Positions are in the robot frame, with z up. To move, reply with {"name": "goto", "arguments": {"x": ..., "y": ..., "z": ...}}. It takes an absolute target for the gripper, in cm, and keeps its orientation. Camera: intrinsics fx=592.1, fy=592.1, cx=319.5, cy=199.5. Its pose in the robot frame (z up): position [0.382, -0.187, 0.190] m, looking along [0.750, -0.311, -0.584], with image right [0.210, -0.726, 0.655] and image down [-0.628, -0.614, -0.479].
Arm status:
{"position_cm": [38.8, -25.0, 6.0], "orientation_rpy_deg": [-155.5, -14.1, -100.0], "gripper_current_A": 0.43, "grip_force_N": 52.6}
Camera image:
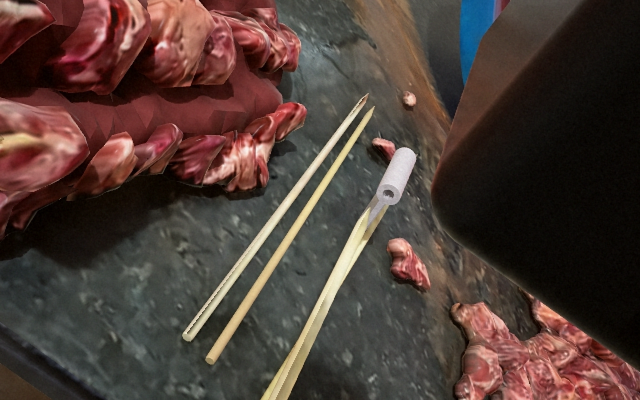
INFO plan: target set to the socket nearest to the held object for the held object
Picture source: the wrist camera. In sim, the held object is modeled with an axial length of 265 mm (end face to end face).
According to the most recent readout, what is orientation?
[-155.5, -14.1, -100.0]

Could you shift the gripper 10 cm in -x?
{"name": "goto", "arguments": {"x": 28.8, "y": -25.0, "z": 6.0}}

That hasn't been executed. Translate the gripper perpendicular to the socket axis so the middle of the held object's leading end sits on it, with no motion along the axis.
{"name": "goto", "arguments": {"x": 38.7, "y": -25.5, "z": 6.1}}
